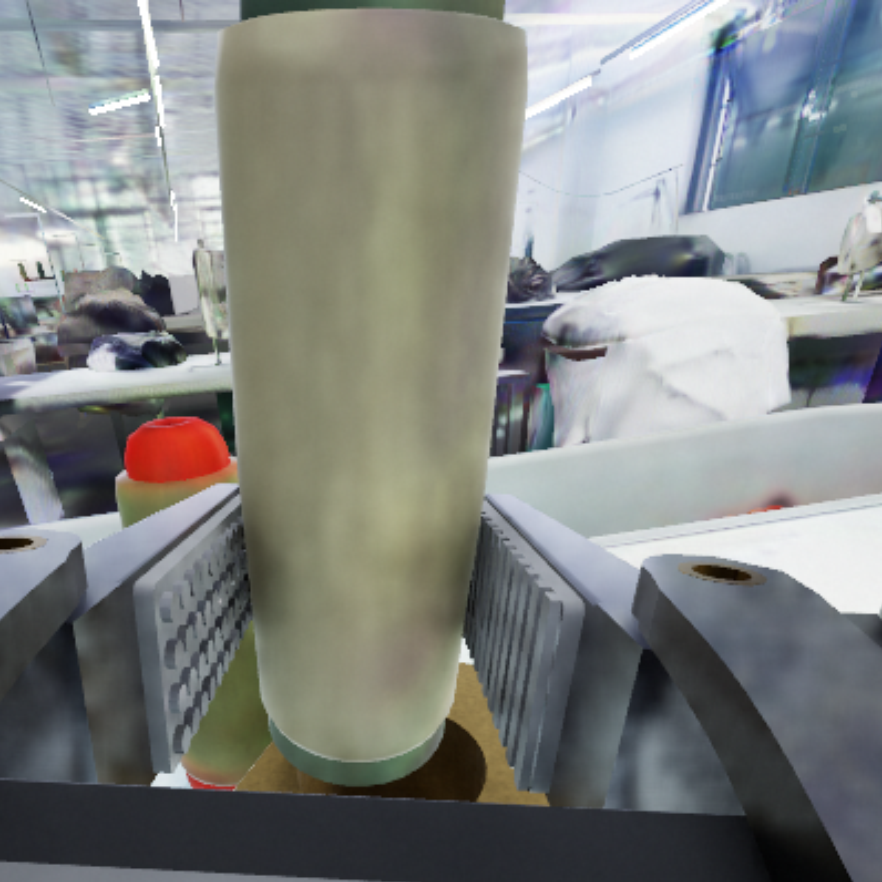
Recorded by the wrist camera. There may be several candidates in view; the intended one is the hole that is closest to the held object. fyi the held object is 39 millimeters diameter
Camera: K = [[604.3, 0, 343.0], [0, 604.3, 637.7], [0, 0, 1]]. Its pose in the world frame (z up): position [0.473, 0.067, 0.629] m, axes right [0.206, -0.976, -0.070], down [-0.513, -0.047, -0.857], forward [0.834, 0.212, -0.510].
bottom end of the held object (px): (356, 713)
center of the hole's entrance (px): (390, 762)
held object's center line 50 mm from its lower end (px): (360, 499)
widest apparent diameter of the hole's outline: 189 px
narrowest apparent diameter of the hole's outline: 131 px
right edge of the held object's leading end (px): (444, 712)
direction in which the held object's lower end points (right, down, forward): [0.00, 0.76, 0.65]
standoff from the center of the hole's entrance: 11.4 mm
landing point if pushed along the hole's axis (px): (359, 754)

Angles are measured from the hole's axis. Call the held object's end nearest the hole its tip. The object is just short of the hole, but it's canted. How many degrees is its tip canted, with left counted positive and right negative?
+4°

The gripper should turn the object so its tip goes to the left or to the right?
So the tip goes to the right.

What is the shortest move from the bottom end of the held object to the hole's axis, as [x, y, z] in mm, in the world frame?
[-1.9, -7.2, 0.0]

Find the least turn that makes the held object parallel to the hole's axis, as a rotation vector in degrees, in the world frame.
[-6, 9, 0]

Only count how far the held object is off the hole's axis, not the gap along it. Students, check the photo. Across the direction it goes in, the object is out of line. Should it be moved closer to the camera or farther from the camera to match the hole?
Closer

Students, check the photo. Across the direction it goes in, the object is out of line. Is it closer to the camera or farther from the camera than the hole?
Farther

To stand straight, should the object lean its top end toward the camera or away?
away

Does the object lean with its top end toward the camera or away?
toward
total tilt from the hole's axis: 10°
